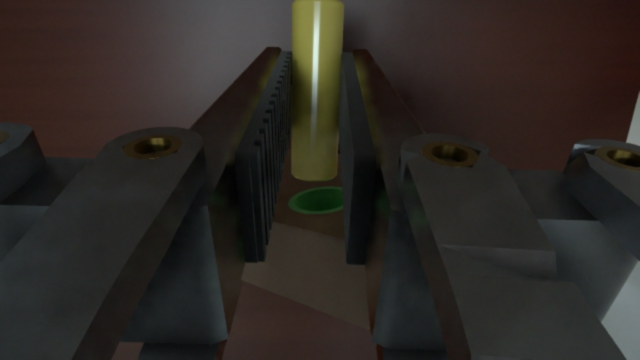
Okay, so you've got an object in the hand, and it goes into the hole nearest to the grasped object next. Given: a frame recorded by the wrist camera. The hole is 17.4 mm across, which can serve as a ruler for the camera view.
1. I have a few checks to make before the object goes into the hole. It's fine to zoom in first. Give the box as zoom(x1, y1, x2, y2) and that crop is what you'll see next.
zoom(210, 0, 490, 280)
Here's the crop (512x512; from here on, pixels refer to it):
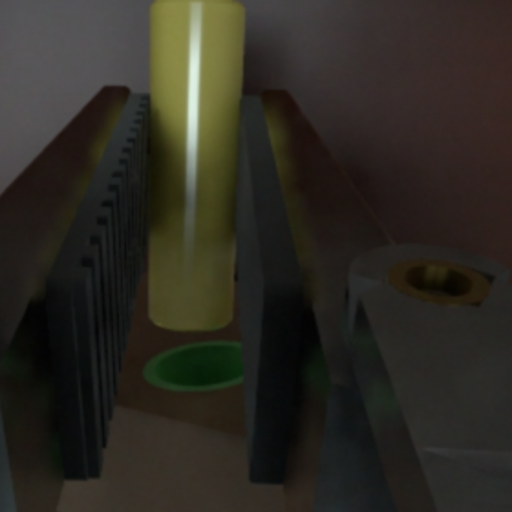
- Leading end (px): [190, 327]
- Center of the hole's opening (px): [205, 364]
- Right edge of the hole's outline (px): [256, 358]
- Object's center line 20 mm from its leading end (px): [193, 208]
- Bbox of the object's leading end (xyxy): [151, 316, 228, 340]
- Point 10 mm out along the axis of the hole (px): [198, 308]
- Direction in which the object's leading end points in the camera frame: [-0.03, 0.95, 0.31]
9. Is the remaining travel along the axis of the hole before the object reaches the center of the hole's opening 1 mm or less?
No
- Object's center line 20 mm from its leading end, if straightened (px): [176, 209]
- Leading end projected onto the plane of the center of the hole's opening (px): [194, 364]
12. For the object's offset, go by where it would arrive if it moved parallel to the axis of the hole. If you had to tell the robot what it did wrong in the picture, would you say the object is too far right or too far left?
I'd say it's too far left.
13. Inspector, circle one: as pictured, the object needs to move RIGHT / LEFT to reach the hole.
Right
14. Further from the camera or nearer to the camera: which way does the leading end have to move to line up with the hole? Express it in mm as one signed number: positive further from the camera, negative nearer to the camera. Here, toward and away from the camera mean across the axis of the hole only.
0
